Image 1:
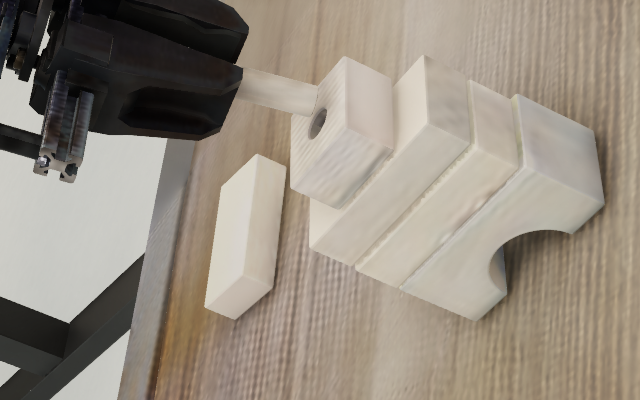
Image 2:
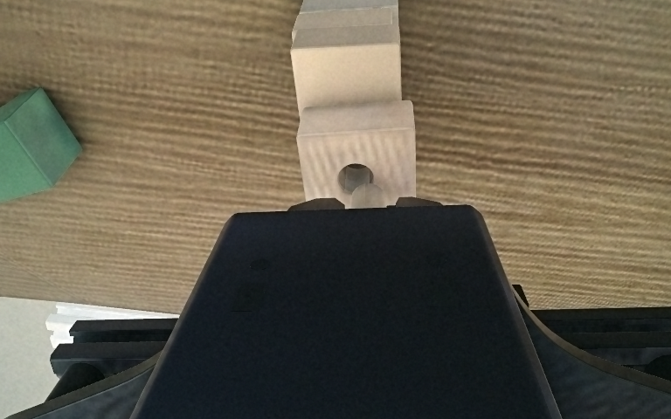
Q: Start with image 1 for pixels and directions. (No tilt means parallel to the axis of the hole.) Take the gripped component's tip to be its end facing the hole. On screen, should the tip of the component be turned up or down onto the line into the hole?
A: down
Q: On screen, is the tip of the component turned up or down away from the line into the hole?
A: up
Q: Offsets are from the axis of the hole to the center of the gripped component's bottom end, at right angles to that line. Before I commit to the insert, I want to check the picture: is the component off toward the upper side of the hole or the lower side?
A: It's off toward the upper side in the picture.
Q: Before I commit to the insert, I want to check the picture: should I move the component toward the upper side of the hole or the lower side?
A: Move it toward the lower side in the picture.
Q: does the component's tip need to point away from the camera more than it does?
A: yes
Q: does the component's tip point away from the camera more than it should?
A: no
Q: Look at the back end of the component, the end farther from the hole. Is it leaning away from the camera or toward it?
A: Away
